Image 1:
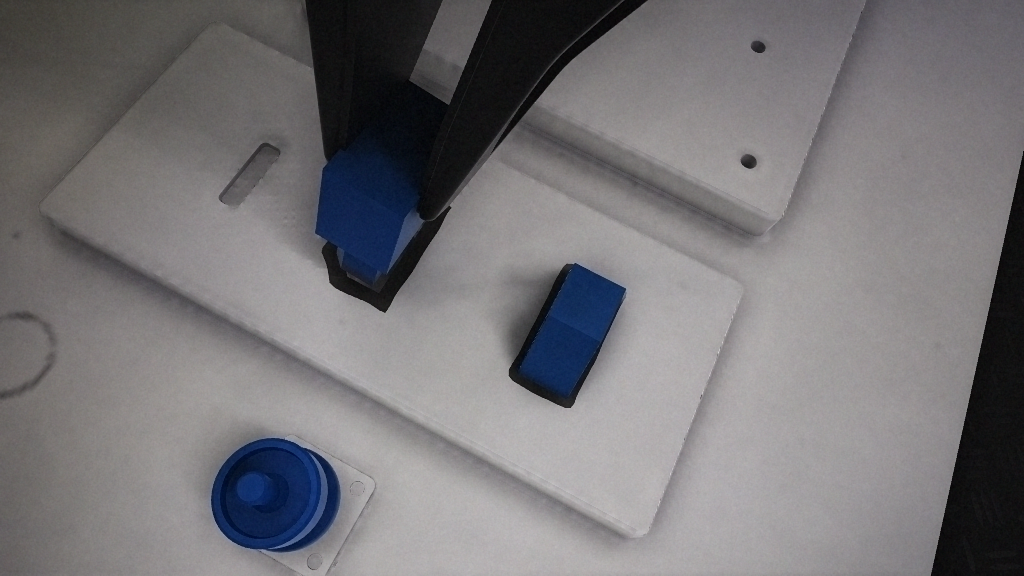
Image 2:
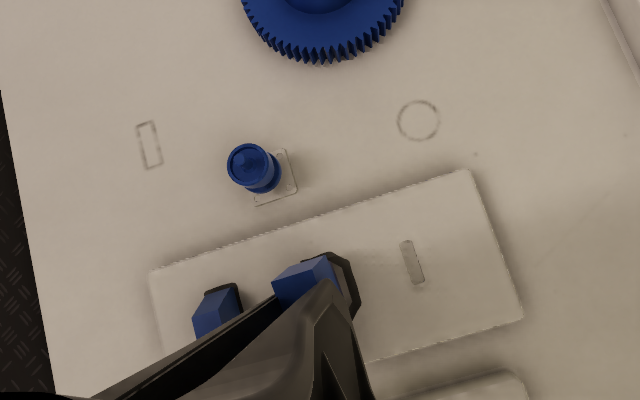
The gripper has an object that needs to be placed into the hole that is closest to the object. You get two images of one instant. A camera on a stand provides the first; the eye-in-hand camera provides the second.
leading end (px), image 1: [377, 239]
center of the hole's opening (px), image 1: [382, 238]
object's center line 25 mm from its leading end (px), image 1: [403, 149]
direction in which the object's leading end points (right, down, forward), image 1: [-0.32, 0.44, 0.84]
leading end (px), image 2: [326, 283]
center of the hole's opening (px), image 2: [332, 288]
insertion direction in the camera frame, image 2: [0.16, 0.13, 0.98]
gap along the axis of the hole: 4.3 mm
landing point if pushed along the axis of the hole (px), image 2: [328, 283]
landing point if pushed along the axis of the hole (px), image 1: [379, 249]
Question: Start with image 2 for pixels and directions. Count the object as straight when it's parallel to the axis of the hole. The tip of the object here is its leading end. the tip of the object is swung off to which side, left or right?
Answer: right
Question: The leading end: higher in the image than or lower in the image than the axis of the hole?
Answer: higher
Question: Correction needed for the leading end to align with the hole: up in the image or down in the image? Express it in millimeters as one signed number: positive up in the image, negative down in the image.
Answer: -1.8
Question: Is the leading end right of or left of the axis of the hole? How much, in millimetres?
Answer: left, 1.3 mm
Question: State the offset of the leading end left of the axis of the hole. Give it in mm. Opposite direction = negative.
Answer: 1.3
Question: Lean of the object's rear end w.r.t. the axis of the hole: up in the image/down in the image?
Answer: down
